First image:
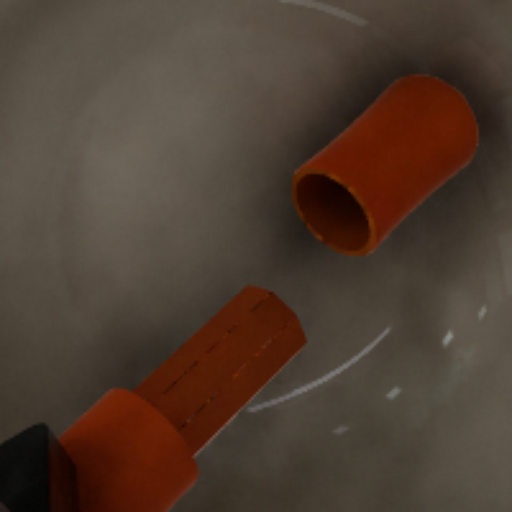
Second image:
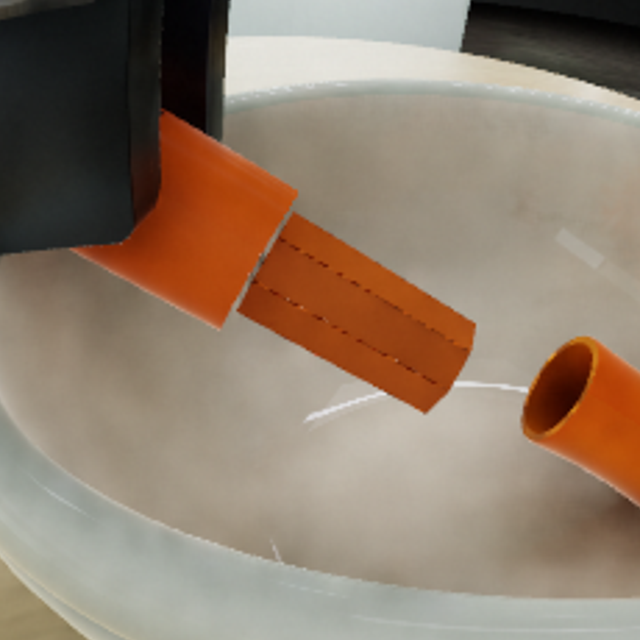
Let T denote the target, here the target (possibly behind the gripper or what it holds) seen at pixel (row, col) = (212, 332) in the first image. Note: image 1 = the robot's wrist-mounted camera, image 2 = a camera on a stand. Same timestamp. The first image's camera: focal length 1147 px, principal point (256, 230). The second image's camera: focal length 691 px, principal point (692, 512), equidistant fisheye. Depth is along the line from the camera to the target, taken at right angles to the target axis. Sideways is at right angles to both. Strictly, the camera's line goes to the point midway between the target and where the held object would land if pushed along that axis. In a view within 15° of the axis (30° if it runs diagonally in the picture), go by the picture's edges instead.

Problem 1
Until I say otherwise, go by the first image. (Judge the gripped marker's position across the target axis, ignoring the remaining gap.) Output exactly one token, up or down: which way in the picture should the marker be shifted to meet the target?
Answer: up

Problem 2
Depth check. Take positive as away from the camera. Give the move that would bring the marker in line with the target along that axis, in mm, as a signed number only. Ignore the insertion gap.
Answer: -5.1

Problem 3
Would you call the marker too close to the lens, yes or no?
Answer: No

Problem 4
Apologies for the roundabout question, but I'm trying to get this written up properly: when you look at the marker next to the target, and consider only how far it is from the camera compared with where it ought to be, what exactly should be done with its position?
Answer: Move it closer to the camera
